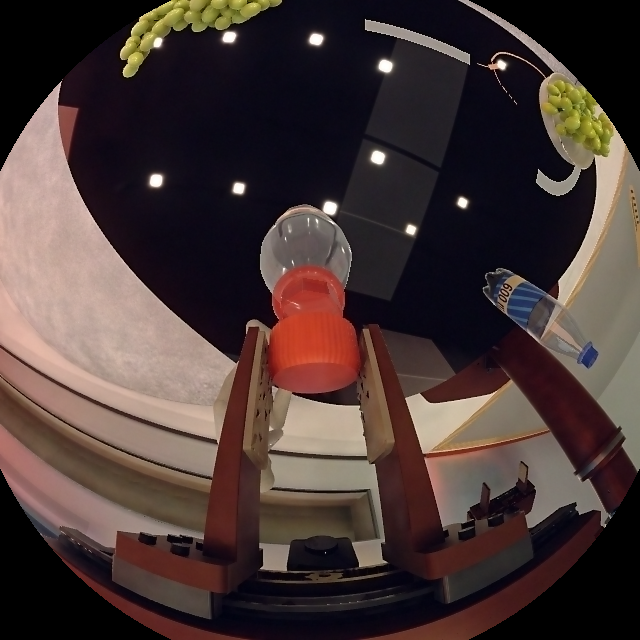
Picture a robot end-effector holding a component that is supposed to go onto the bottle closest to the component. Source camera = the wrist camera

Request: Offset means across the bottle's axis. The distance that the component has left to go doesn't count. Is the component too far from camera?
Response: Yes
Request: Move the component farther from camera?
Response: No
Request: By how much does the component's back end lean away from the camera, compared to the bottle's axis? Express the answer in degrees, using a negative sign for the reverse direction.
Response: +25
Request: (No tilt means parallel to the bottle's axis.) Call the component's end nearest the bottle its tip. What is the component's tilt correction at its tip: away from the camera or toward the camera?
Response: The tip needs 25° away from the camera.
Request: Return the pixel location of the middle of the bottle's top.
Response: (310, 320)
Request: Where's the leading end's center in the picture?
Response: (312, 337)
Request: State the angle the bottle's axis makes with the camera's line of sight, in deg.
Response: 30 degrees
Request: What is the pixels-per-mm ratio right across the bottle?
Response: 2.7
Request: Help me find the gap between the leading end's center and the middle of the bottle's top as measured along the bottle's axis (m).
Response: 0.0077 m
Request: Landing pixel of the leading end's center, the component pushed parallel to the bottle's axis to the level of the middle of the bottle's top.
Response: (311, 326)
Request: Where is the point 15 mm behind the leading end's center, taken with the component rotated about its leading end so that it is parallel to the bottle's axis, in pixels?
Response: (315, 365)
